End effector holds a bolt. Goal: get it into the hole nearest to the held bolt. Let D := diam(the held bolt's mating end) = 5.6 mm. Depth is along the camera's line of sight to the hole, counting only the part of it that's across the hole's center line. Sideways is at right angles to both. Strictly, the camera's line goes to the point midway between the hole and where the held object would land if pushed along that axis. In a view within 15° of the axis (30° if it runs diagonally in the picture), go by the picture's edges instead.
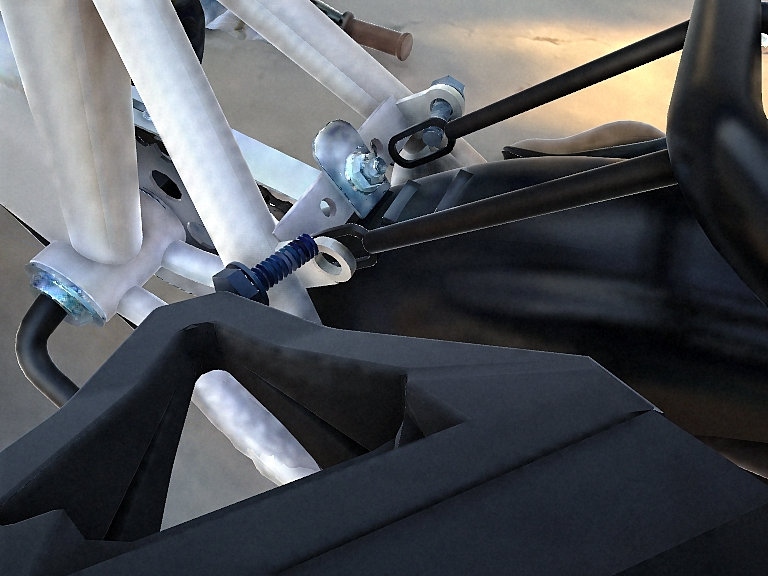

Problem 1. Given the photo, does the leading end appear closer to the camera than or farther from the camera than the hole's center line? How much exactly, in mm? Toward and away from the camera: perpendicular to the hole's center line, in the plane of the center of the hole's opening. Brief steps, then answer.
Leading end at (309, 245), hole at (328, 263)
Gap along the axis ≈ 2.6 mm
Pushed straight in, it lands at (315, 237)
Its miss has a component of 13.6 px closer to the camera
Scale that way ≈ 2.45 px/mm
Offset = 13.6 / 2.45 = 5.6 mm
Answer: 5.6 mm closer
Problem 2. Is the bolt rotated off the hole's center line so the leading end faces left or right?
right
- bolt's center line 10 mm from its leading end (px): (275, 268)
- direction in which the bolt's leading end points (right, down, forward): [0.63, -0.53, 0.57]
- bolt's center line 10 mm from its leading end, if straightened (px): (284, 276)
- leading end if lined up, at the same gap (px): (322, 271)
